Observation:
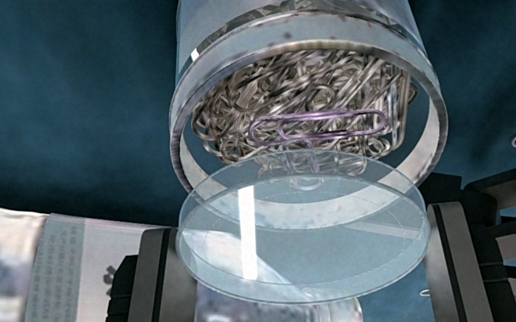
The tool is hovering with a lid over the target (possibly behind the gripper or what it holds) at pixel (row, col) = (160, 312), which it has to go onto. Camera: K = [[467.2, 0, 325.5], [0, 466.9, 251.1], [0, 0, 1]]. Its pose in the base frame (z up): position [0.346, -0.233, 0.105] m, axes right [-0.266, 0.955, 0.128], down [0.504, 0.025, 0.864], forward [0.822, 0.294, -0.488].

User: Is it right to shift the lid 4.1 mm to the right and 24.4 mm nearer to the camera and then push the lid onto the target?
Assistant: No. Tilt the lid's back end 3° to the right, pivoting on its leading end. Then make that move, and push it straight on.
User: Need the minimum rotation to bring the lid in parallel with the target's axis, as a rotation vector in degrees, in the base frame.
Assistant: [-3, 0, 0]
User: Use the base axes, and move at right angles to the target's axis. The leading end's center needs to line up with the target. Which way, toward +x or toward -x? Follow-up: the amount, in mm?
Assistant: 24.4 mm -x
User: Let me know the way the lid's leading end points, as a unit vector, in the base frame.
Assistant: [-0.01, 0.06, -1.00]
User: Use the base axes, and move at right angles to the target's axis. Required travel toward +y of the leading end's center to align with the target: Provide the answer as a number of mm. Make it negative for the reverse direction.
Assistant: -3.7
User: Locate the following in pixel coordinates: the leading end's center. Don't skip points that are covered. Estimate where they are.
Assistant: (304, 231)
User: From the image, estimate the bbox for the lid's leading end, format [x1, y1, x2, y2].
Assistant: [179, 148, 425, 284]
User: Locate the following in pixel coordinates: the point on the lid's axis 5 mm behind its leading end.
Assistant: (305, 248)
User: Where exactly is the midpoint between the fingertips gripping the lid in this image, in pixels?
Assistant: (305, 240)
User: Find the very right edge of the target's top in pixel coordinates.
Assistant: (447, 142)
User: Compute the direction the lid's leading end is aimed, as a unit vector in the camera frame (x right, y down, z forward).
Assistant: [-0.07, -0.87, 0.50]
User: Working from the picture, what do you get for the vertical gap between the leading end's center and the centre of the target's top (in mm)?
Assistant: 2.0
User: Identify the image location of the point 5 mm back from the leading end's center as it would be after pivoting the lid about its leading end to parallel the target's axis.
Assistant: (306, 248)
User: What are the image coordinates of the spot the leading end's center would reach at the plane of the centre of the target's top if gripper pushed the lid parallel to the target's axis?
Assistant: (303, 224)
